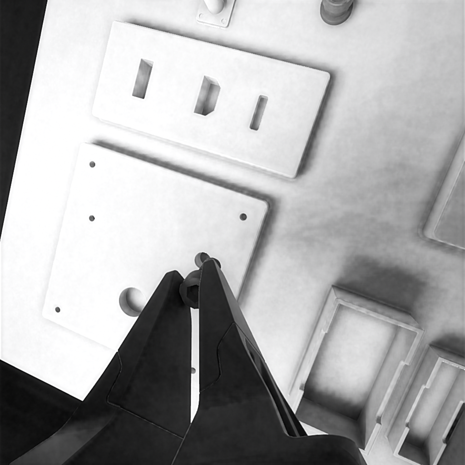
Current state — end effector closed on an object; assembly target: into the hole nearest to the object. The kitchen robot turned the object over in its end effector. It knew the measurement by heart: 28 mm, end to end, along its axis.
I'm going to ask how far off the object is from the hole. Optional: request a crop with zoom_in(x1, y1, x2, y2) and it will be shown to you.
zoom_in(160, 210, 270, 320)
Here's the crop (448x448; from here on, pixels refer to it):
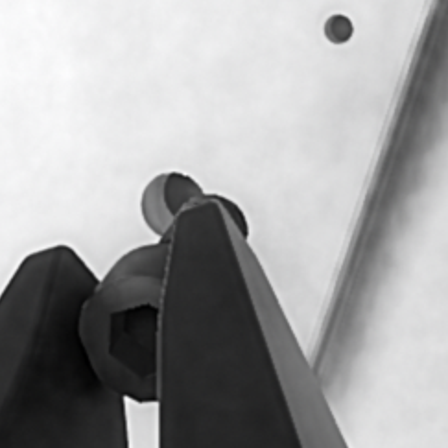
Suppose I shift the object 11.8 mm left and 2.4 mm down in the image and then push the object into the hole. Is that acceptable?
Not yet. Swing the object's back end 4° left and 10° up in the image, pivoting on its leading end. Then make that move, and guide it straight in.
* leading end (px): (212, 226)
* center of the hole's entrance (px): (173, 206)
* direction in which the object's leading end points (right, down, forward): [0.15, -0.26, 0.95]
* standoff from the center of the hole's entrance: 22.4 mm
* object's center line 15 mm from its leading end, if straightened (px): (170, 256)
